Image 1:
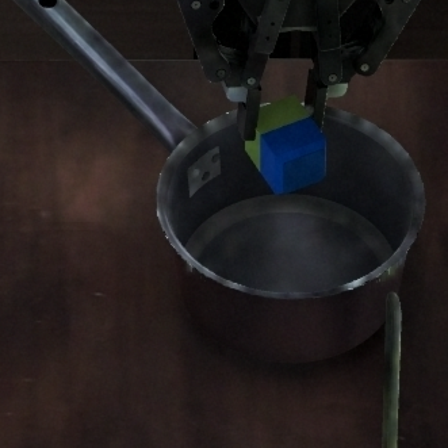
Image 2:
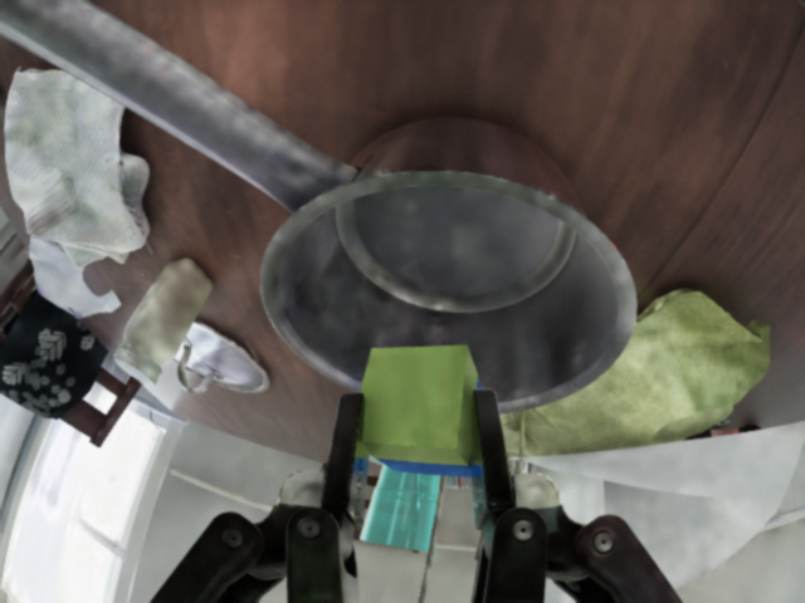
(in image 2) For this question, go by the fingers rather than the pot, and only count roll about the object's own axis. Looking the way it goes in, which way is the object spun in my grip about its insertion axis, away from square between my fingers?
Counterclockwise
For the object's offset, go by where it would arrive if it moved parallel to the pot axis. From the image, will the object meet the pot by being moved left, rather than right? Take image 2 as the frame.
No
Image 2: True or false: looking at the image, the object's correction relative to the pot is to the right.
True
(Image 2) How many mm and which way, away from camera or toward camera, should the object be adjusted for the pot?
8.2 mm away from the camera.
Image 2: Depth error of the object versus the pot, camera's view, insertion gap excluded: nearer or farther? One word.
nearer
